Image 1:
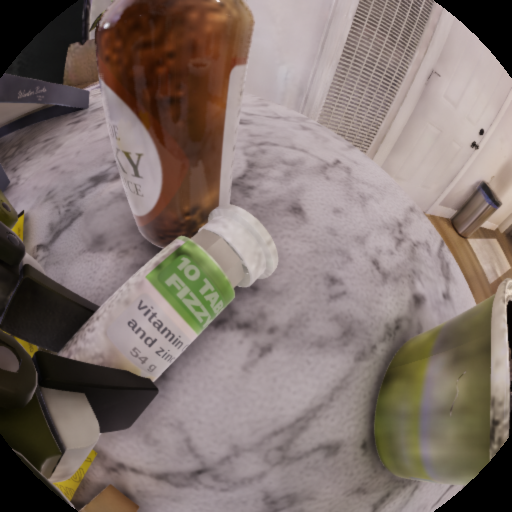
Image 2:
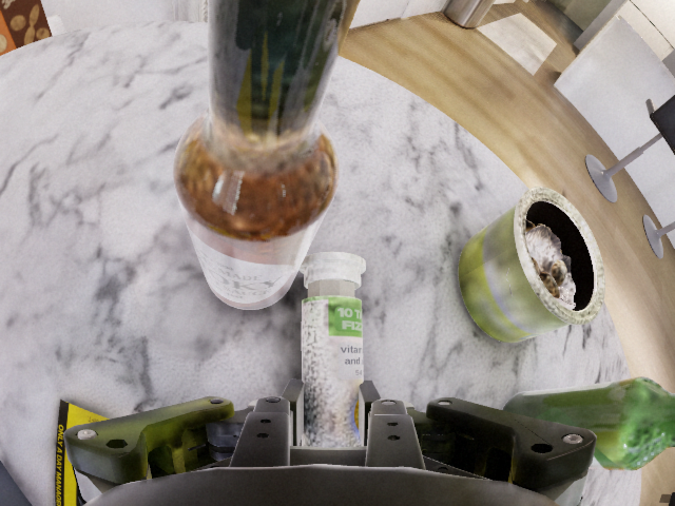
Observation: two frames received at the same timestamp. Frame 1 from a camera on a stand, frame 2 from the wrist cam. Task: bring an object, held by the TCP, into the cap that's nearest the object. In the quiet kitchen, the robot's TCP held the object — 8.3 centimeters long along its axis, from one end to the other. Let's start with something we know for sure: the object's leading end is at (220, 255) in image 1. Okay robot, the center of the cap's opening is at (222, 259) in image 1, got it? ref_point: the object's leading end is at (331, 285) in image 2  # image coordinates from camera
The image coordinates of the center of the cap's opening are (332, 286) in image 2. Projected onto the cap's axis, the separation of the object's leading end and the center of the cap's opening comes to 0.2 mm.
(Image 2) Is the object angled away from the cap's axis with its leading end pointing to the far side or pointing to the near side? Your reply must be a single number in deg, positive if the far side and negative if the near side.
-1
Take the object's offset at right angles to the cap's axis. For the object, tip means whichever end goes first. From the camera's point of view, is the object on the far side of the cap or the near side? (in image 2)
The near side
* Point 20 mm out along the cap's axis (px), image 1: (183, 295)
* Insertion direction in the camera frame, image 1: [0.62, -0.61, 0.49]
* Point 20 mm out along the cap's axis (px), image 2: (332, 326)
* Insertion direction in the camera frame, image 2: [0.00, -0.94, 0.35]
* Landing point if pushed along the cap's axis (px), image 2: (331, 284)
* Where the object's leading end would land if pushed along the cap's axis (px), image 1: (220, 254)
